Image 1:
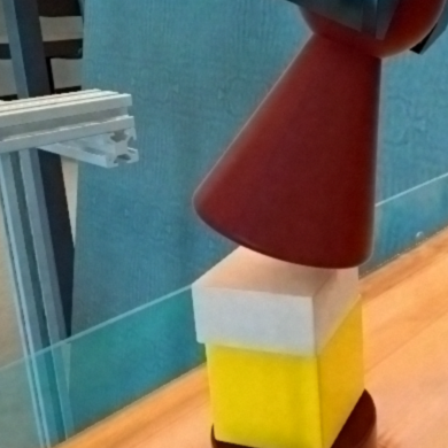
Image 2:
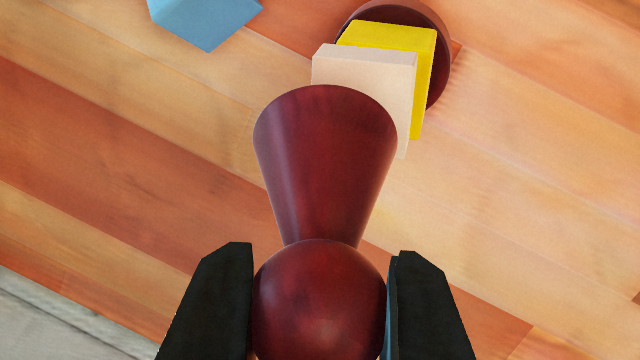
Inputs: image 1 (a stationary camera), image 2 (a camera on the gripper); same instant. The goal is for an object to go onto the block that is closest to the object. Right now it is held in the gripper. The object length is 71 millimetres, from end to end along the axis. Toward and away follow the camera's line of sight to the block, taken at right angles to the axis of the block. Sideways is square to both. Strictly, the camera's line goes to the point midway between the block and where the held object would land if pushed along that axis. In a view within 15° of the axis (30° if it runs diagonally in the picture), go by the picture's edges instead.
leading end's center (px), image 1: (283, 228)
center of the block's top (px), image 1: (279, 262)
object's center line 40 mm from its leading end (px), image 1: (347, 51)
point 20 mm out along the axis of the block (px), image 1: (273, 179)
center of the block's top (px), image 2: (359, 109)
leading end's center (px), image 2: (325, 139)
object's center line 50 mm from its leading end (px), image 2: (320, 293)
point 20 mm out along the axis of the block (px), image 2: (346, 136)
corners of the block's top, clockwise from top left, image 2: (311, 55), (415, 65), (404, 161), (308, 149)
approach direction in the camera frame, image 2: [0.21, -0.44, 0.87]
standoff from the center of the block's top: 11.6 mm
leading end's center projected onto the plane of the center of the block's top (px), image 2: (333, 123)
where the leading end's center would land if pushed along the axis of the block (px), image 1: (287, 278)

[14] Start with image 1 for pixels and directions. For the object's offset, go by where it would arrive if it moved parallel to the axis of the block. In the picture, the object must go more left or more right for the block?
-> More left

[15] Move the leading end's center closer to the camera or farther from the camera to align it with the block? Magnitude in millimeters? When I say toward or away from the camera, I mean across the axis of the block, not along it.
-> farther, 8.8 mm

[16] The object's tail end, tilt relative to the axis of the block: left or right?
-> right
